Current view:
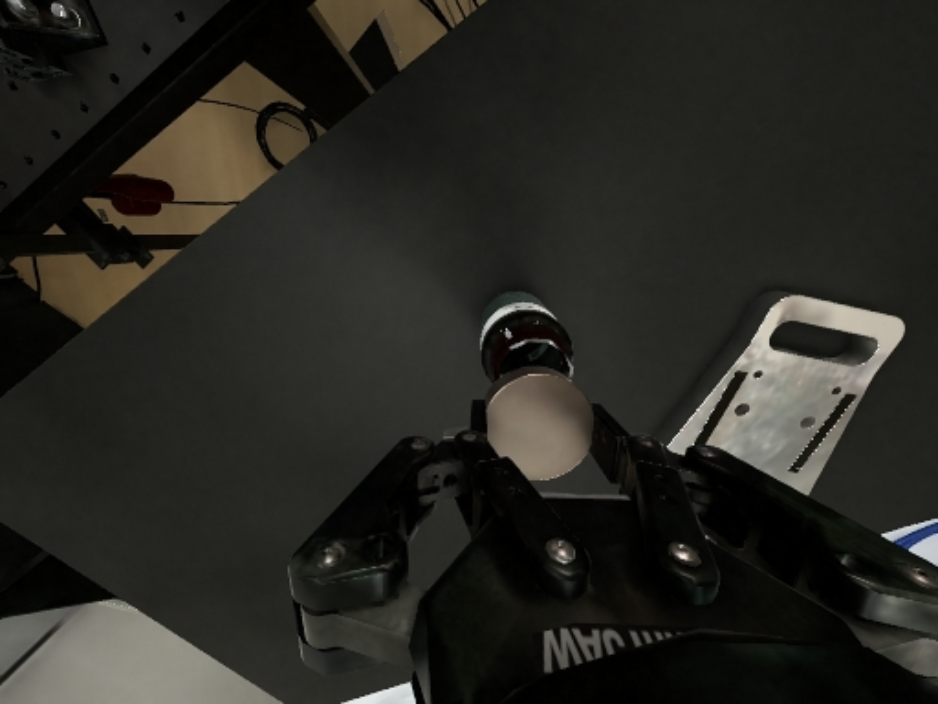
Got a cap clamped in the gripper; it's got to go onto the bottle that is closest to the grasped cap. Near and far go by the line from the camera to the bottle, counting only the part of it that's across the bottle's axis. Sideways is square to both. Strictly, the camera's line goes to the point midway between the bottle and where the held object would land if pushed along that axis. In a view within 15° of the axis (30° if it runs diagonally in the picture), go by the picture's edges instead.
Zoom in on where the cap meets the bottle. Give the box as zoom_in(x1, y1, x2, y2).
zoom_in(420, 300, 630, 510)
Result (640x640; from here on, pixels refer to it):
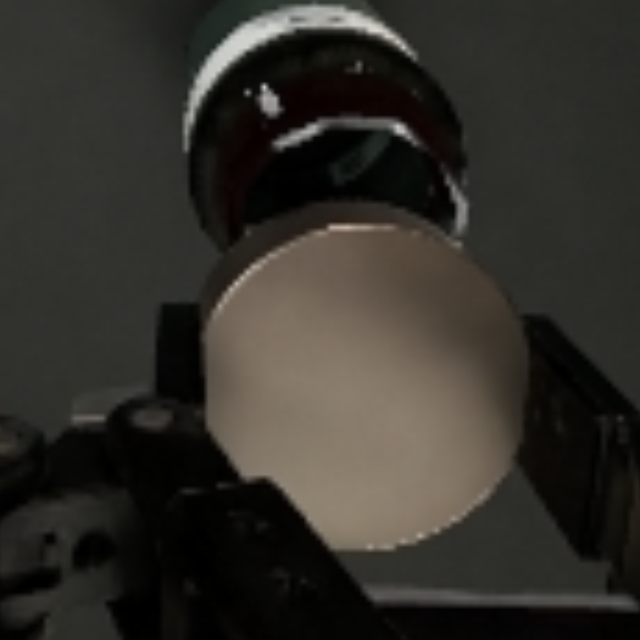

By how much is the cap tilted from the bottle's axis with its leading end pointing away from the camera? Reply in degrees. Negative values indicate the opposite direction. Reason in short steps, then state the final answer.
If it were straight, the cap would be seen about 35° from end-on
It's seen about 24° from end-on
Its tail end leans 35 - 24 = 11° nearer to the camera, so its leading end points further from the camera
Final answer: +11

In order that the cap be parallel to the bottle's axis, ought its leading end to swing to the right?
Yes

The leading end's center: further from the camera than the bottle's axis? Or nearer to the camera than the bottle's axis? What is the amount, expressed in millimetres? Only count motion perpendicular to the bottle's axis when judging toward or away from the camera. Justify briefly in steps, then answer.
Leading end at (341, 350), bottle at (347, 227)
Gap along the axis ≈ 30.1 mm
Pushed straight on, it lands at (316, 268)
Its miss has a component of 28.3 px further from the camera
Scale that way ≈ 4.38 px/mm
Offset = 28.3 / 4.38 = 6.5 mm
Final answer: Further, 6.5 mm

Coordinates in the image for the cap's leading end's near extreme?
(289, 208)

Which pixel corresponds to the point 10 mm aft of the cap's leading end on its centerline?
(352, 373)

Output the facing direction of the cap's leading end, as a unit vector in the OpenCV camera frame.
[0.02, -0.18, 0.98]

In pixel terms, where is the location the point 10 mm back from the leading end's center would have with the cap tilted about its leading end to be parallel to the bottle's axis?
(351, 384)
